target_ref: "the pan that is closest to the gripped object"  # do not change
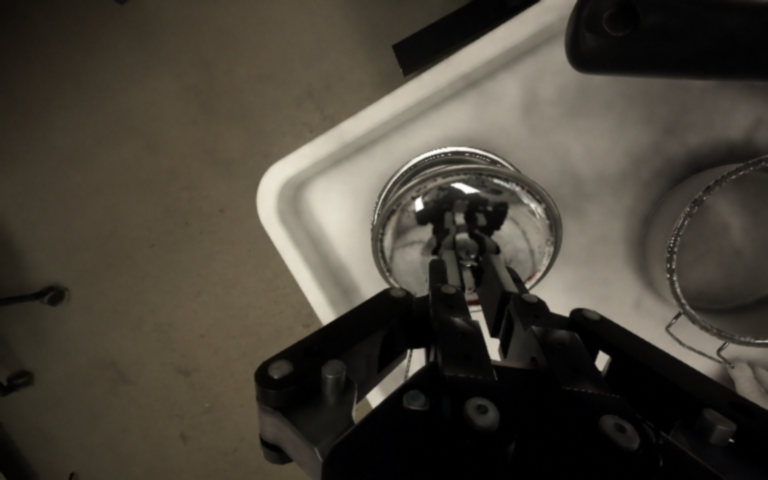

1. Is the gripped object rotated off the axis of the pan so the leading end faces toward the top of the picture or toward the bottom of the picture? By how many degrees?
Up, 24.3 deg
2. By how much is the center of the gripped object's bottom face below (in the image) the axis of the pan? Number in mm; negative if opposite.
+3.3
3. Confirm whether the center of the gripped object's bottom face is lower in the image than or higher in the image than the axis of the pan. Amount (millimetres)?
Lower, 3.3 mm
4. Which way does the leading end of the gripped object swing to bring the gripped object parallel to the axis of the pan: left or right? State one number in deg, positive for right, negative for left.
+2.7
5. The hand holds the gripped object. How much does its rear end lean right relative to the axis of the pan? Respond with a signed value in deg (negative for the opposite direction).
+2.7
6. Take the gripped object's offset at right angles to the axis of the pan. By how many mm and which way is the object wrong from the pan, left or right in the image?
3.5 mm right
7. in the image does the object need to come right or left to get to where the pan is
left
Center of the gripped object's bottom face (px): (462, 248)
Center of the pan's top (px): (453, 233)
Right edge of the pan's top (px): (544, 236)
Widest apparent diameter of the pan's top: 173 px
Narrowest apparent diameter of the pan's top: 167 px
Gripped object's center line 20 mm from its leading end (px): (467, 273)
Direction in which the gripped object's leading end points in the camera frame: [0.08, -0.59, 0.80]
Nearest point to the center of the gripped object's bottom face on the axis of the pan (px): (456, 241)
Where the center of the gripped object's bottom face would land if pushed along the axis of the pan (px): (459, 239)
